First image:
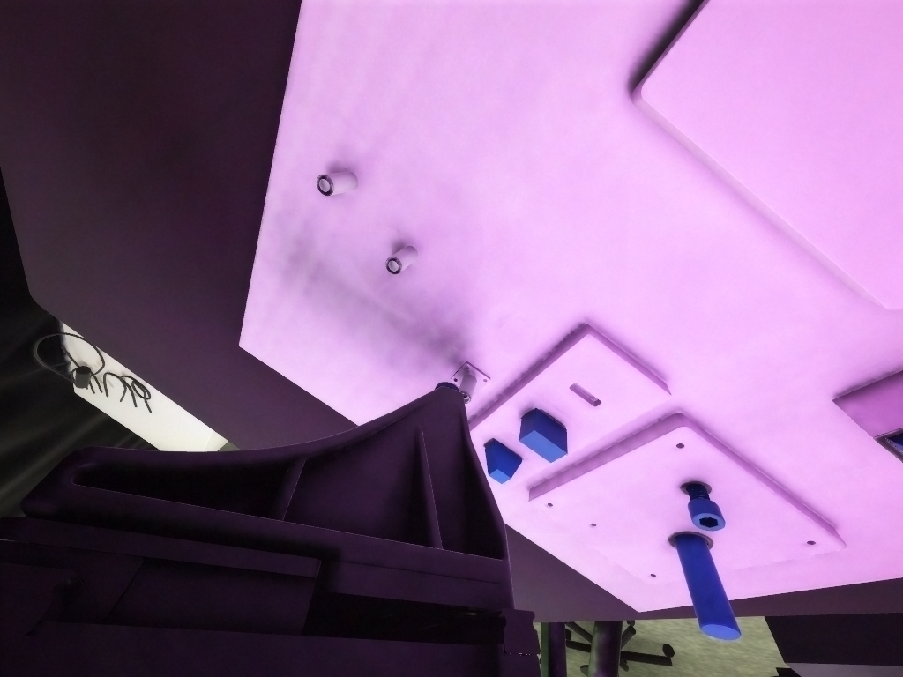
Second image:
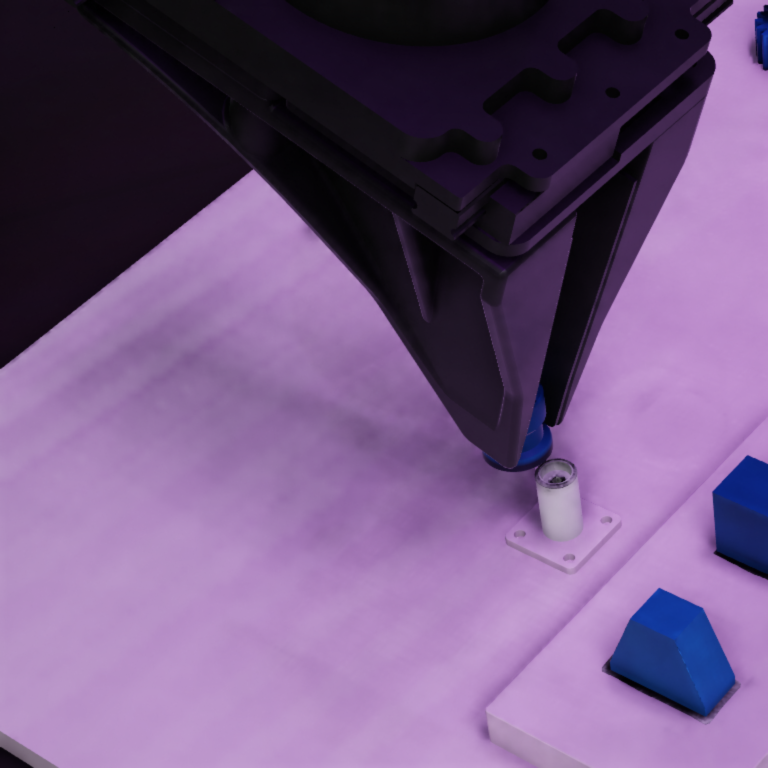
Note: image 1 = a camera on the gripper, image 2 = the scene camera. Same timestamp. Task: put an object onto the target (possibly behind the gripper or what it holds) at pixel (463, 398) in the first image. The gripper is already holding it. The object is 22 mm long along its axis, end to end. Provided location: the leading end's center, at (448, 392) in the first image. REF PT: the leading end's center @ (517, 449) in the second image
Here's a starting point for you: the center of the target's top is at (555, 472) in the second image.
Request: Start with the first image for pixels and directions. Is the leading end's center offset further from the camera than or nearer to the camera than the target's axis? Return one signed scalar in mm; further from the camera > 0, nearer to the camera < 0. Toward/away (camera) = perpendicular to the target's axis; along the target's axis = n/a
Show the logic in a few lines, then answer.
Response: The first image: leading end at (448, 392), target at (463, 398)
The second image: leading end at (517, 449), target at (555, 472)
Let g be the gap along the axis, d the offset away from the first image's camera, and s the offset to the right in the first image
s ≈ -8.5 mm
In the first image it looks 0.0 mm out along the axis: 0.71 g + 0.71 d + 0.03 s = 0.0
In the second image it looks 5.3 mm out along the axis: 0.73 g - 0.62 d - 0.3 s = 5.3
Solving: g = 2.2 mm, d = -1.8 mm
Answer: -1.8

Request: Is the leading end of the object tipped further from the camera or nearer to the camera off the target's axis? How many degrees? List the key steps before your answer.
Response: Leading end at (448, 392)
10 mm back along its center line: (442, 405)
If it were straight, that would be at (442, 405)
The difference has a component of 0.3 px nearer to the camera
At about 1.4 px/mm, that's 0.3 / 1.4 = 0.2 mm
Its rear end leans asin(0.2 / 10) = 1° that way, so its leading end points further from the camera
Answer: 1° further

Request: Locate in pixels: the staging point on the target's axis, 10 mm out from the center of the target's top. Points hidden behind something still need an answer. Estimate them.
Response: (458, 411)

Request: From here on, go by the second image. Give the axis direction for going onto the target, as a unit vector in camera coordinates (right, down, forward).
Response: [0.14, 0.75, 0.65]

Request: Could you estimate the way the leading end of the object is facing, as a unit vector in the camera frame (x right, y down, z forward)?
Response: [0.14, 0.76, 0.63]

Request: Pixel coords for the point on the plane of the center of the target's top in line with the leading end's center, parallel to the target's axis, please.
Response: (518, 457)

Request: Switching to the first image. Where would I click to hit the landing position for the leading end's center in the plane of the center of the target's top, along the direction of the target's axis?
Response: (449, 389)
